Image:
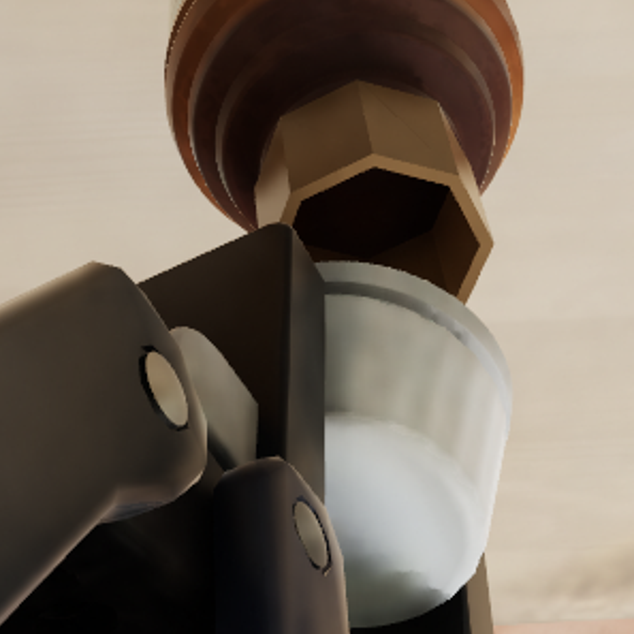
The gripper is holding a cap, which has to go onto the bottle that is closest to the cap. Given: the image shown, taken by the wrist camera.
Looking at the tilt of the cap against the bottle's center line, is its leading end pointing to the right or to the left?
right

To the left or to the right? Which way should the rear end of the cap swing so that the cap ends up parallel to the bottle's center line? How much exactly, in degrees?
right, 14°

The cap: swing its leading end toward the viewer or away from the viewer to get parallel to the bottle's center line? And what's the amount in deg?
away, 1°

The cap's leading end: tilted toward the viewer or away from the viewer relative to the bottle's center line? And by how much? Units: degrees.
toward, 1°
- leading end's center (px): [354, 385]
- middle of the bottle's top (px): [378, 255]
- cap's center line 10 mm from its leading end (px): [339, 456]
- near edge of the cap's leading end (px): [329, 258]
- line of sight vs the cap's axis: 41°
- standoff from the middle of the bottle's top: 22 mm
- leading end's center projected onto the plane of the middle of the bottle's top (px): [333, 258]
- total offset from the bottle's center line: 5 mm
